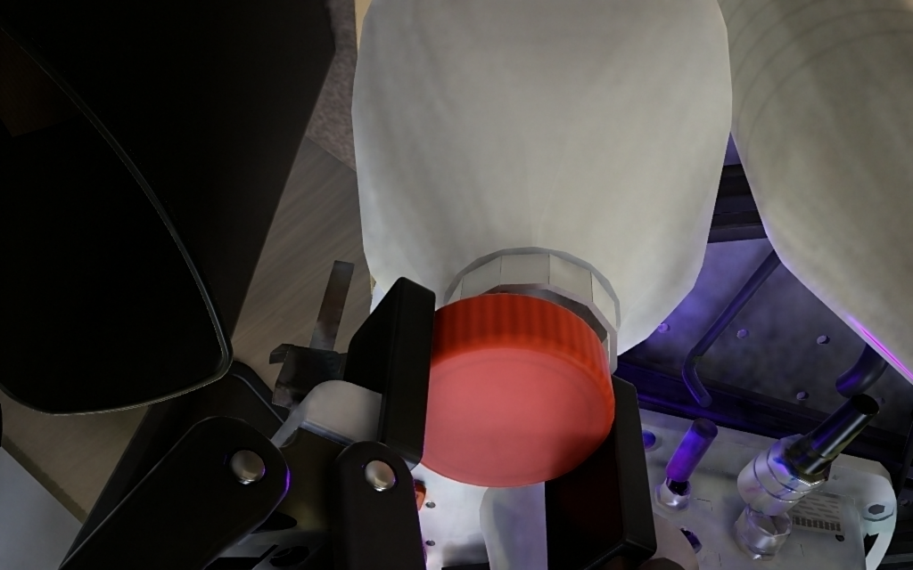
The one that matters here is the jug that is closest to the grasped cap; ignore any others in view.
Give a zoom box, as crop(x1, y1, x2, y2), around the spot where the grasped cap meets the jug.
crop(300, 150, 710, 560)
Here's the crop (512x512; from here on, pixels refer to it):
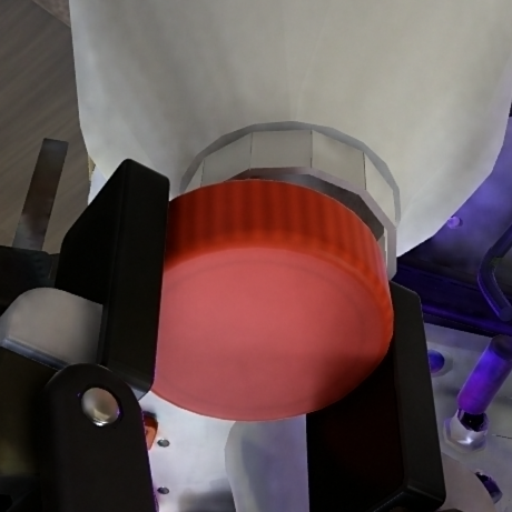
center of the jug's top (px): (286, 254)

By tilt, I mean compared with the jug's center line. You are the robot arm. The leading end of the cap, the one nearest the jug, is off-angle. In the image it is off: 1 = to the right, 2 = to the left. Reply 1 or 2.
2
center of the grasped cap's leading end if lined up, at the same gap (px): (285, 275)

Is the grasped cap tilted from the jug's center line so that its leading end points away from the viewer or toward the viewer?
toward

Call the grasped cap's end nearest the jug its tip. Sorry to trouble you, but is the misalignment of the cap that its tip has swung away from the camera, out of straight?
No
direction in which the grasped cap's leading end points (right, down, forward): [0.01, -0.64, 0.77]
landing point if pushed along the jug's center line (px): (252, 254)
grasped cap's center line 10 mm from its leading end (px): (252, 324)
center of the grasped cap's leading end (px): (250, 274)
